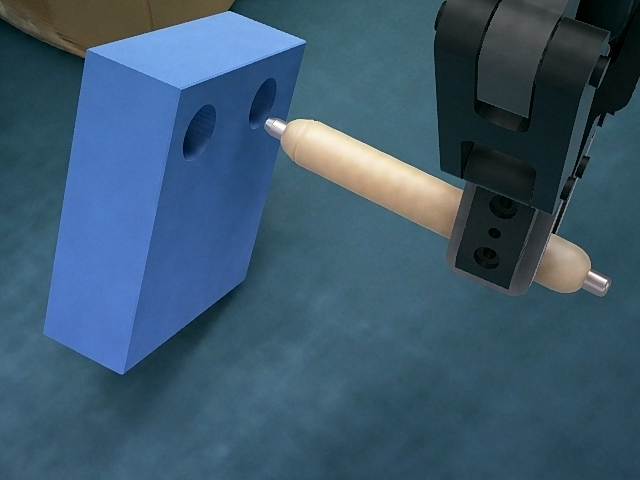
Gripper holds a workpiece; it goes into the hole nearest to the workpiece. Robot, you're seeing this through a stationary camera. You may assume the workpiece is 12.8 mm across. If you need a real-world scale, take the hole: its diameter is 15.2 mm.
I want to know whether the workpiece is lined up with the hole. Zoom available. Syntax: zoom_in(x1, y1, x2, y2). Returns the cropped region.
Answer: zoom_in(160, 0, 450, 290)
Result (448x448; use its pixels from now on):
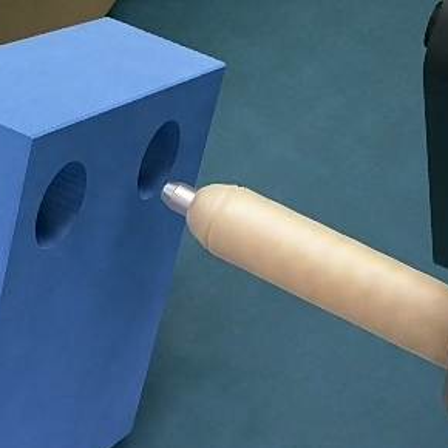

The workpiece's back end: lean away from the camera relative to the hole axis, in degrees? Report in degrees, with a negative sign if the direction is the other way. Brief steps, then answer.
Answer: If it were straight, the workpiece would be seen about 69° from end-on
It's seen about 72° from end-on
Its back end leans 72 - 69 = 3° away from the camera, so its leading end points towards the camera
Answer: 3

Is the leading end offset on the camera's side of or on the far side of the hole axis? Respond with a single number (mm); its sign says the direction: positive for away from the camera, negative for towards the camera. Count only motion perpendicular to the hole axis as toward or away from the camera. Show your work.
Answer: Leading end at (164, 189), hole at (159, 159)
Gap along the axis ≈ 6.5 mm
Pushed straight in, it lands at (132, 176)
Its miss has a component of 18.5 px towards the camera
Scale that way ≈ 2.08 px/mm
Offset = 18.5 / 2.08 = 8.9 mm
Answer: -8.9

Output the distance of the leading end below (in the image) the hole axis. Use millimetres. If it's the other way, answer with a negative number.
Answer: 4.5

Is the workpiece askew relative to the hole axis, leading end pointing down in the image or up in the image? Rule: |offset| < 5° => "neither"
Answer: neither

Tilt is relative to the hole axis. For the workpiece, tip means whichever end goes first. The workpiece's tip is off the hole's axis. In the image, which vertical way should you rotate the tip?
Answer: Down

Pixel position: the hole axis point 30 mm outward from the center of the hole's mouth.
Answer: (306, 221)

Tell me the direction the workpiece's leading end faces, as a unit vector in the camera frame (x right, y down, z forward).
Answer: [-0.87, -0.44, 0.21]

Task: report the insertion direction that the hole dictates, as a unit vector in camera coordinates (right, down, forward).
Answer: [-0.88, -0.40, 0.26]

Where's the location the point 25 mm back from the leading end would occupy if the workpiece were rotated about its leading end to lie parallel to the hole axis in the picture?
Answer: (291, 243)
